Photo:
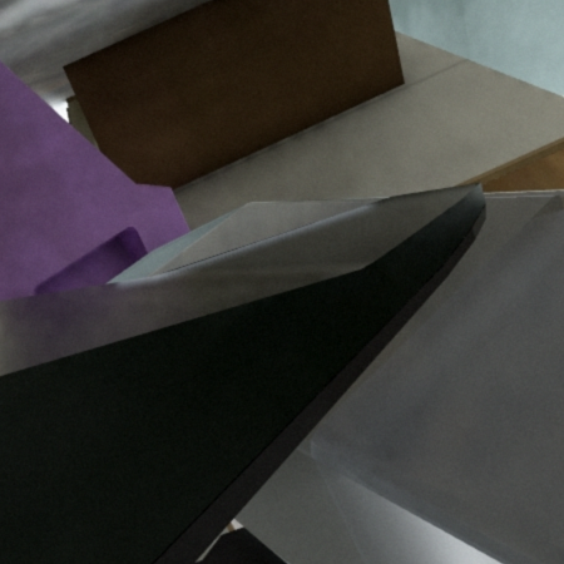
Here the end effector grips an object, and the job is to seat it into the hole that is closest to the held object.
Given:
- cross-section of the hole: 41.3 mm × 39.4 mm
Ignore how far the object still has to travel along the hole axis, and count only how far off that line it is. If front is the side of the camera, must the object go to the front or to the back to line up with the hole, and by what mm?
To the front, 1.8 mm.
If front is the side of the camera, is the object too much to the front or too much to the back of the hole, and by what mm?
Too much to the back, 1.8 mm.
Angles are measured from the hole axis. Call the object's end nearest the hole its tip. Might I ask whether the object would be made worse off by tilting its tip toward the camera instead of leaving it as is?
No
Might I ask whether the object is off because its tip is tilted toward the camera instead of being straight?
No
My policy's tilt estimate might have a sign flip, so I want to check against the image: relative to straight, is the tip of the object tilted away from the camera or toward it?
The tip is tilted away from the camera.
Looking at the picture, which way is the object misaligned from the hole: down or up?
Down
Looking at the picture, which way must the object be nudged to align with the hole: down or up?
Up
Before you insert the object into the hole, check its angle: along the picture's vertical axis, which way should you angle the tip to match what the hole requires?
Down
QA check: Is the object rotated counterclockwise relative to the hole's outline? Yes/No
Yes
